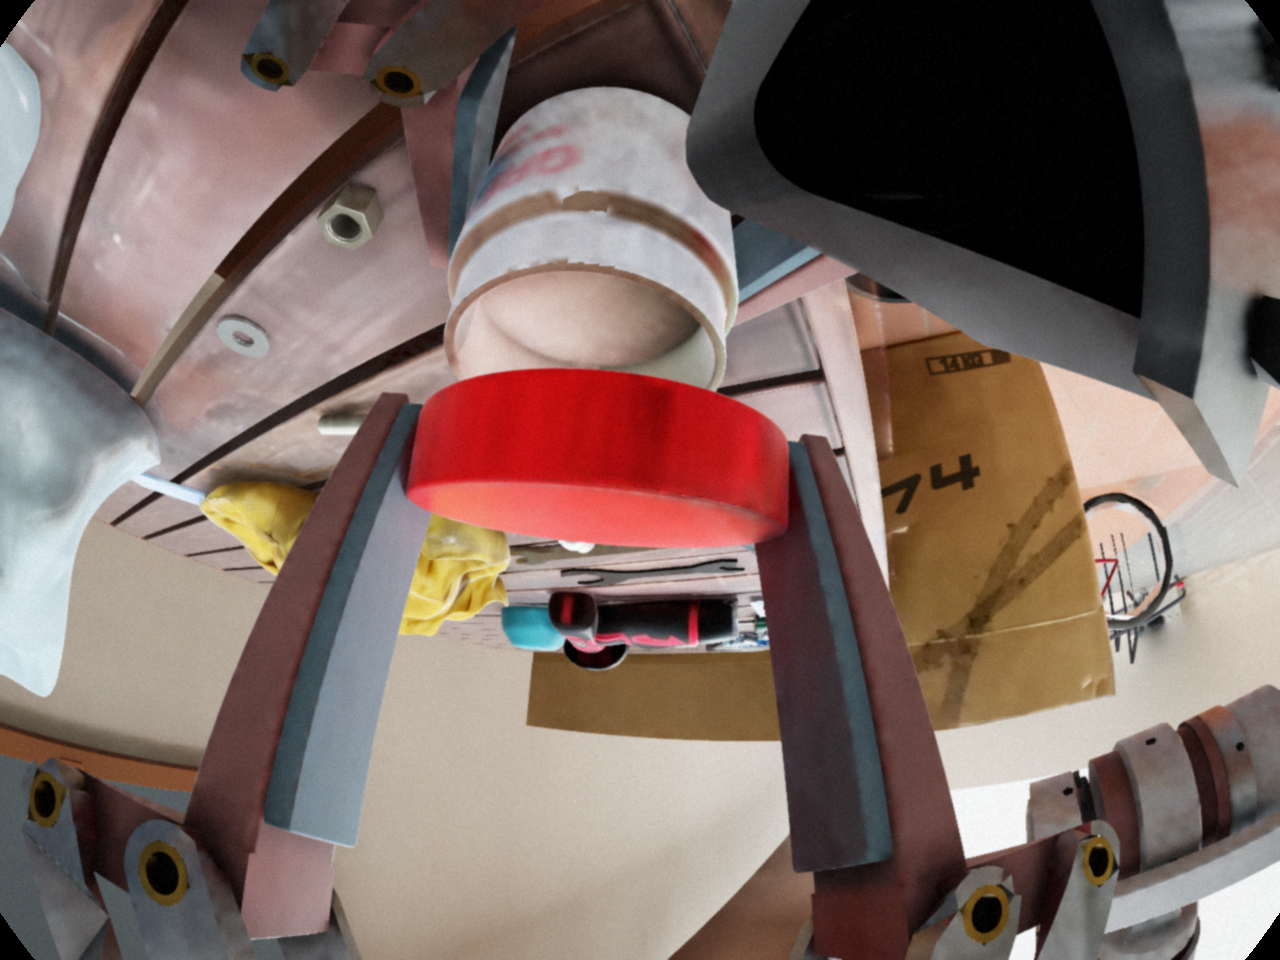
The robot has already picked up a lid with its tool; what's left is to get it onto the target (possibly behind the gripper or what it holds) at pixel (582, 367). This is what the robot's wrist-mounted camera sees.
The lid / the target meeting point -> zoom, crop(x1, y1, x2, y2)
crop(200, 110, 850, 760)
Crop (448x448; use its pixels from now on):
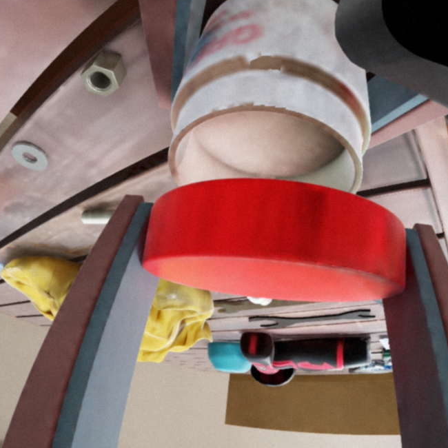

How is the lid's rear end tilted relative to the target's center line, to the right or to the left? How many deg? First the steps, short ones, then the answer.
Leading end at [277, 230]
10 mm back along its center line: [273, 274]
If it were straight, that would be at [274, 272]
The difference has a component of 0.3 px to the left
At about 4.66 px/mm, that's 0.3 / 4.66 = 0.1 mm
Its rear end leans asin(0.1 / 10) = 1° that way, so its leading end points to the right
Answer: left, 1°

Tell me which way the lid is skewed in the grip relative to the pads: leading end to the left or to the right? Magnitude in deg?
0°

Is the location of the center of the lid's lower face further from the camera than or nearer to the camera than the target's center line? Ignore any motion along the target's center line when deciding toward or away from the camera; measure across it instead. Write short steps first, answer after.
Leading end at [277, 230], target at [263, 177]
Gap along the axis ≈ 17.9 mm
Pushed straight on, it lands at [283, 166]
Its miss has a component of 12.9 px nearer to the camera
Scale that way ≈ 2.33 px/mm
Offset = 12.9 / 2.33 = 5.5 mm
Answer: nearer

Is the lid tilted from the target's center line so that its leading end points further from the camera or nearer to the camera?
nearer

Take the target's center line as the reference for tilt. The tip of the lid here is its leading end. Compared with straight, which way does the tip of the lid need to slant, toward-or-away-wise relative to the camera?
Away from the camera

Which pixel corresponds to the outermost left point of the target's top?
[168, 170]

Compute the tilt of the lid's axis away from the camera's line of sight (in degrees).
73°

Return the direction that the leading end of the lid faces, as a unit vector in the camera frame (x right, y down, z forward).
[0.07, -0.97, 0.23]

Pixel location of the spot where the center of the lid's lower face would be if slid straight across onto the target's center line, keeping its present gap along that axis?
[256, 239]
